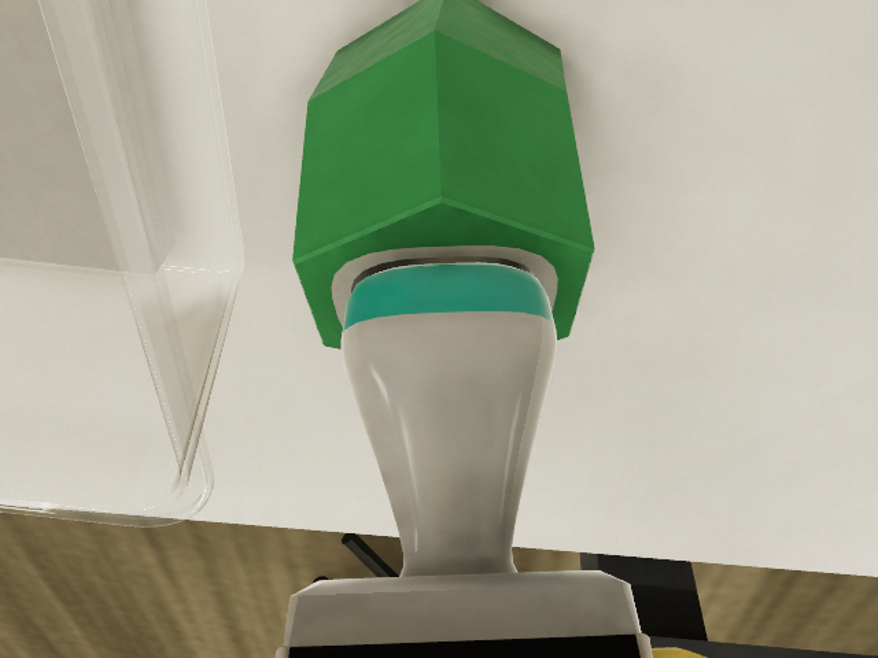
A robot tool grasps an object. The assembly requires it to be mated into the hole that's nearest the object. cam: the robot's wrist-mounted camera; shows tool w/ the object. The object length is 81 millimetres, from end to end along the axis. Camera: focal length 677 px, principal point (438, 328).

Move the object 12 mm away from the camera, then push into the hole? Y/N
No. Swing the object's tail end 8 deg towards the camera, pivoting on its leading end. Then make that move, and slide it straight in.
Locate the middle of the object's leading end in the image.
(446, 286)
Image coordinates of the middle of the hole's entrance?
(444, 304)
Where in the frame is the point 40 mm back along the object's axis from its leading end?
(459, 602)
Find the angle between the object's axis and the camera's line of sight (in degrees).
64 deg
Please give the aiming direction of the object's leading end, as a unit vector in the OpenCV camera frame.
[-0.03, -0.93, 0.38]
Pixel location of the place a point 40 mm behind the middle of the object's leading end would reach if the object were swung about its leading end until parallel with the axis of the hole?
(458, 598)
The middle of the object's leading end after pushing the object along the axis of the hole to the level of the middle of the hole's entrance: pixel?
(444, 257)
